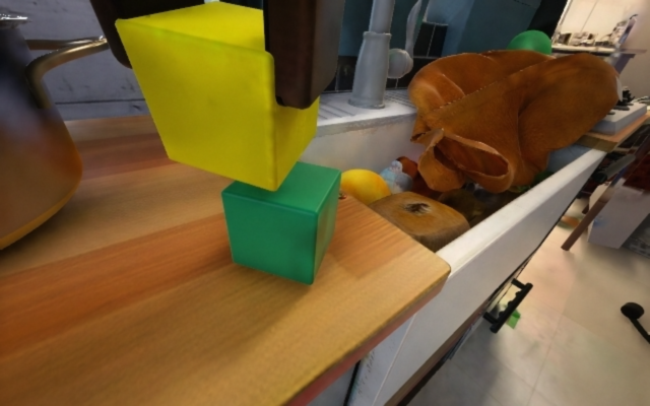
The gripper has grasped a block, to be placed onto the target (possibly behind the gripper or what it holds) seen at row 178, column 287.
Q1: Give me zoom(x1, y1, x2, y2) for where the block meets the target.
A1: zoom(40, 0, 410, 370)
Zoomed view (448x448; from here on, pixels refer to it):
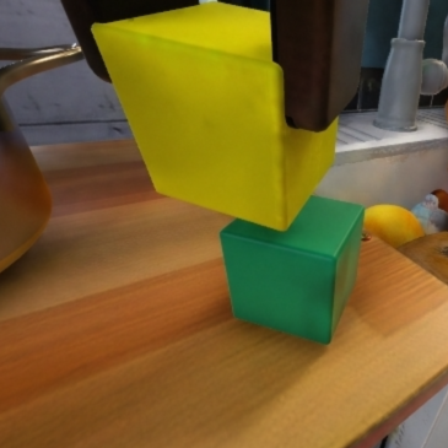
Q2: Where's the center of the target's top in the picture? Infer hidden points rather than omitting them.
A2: [299, 216]
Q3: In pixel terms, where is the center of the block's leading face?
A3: [255, 177]
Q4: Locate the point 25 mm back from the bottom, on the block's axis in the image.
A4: [240, 54]
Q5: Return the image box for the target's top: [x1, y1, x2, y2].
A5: [216, 186, 365, 258]
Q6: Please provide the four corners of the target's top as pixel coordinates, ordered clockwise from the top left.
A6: [216, 230], [275, 186], [365, 204], [335, 258]
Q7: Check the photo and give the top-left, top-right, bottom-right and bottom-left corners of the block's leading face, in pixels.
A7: [154, 194], [233, 135], [335, 163], [285, 235]
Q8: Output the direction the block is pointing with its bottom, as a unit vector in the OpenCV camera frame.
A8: [-0.11, 0.69, 0.71]
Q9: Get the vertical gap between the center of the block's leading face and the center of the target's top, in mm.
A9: 11.1 mm
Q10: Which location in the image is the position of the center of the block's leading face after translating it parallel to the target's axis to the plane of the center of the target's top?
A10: [258, 219]
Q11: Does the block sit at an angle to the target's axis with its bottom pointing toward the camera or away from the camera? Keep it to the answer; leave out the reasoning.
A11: Away
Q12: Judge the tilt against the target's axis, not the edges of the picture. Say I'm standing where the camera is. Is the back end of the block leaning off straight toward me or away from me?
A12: Toward
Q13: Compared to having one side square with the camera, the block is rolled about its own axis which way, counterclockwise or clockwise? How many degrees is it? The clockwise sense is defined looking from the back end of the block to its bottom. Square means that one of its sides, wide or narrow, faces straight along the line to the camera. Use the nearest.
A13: Clockwise, 33 degrees
